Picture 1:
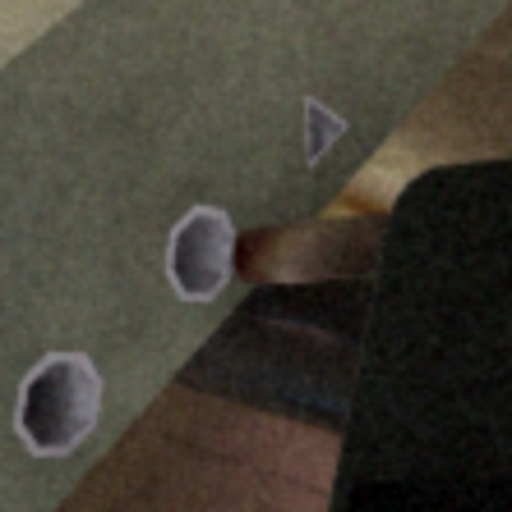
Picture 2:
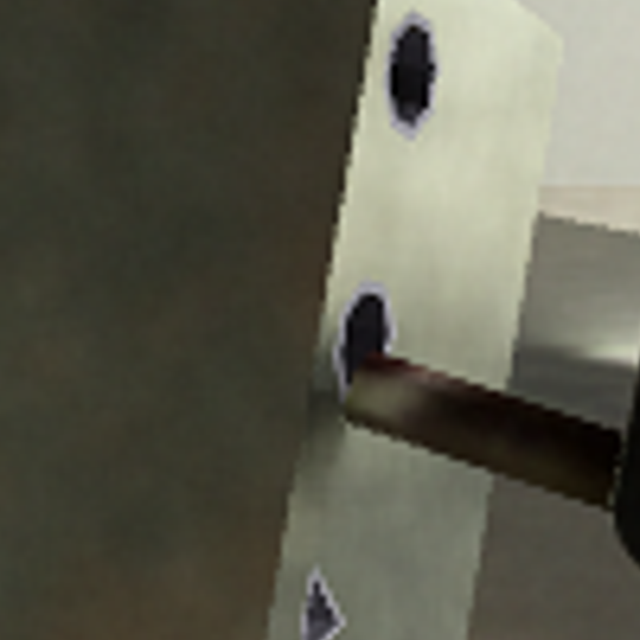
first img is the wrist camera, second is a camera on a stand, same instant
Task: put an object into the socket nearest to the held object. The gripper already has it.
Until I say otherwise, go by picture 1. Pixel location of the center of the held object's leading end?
(250, 255)
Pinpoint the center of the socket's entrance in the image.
(202, 254)
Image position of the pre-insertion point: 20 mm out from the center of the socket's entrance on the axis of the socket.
(431, 290)
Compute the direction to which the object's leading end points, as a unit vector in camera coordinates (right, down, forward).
[-0.89, 0.09, 0.45]
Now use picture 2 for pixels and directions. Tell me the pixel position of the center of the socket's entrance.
(365, 343)
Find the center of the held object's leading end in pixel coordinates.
(364, 388)
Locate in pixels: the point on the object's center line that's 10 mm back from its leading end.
(535, 444)
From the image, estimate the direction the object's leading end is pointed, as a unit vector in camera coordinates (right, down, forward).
[-0.93, -0.29, 0.24]
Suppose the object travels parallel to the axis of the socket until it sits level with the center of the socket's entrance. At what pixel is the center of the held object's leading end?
(340, 385)
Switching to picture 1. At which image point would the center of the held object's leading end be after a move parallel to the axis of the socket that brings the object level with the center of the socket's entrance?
(236, 253)
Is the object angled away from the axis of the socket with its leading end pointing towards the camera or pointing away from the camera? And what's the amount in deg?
Towards, 3°
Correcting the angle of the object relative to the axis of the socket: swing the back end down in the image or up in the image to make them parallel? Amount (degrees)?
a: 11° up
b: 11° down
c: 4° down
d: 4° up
b
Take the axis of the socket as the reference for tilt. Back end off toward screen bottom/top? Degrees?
Toward screen top, 11°
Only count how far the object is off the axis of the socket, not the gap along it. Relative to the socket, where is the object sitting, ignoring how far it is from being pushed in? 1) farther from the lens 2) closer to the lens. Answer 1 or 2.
1
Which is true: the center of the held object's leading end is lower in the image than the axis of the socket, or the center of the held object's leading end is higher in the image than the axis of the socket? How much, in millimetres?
0 mm
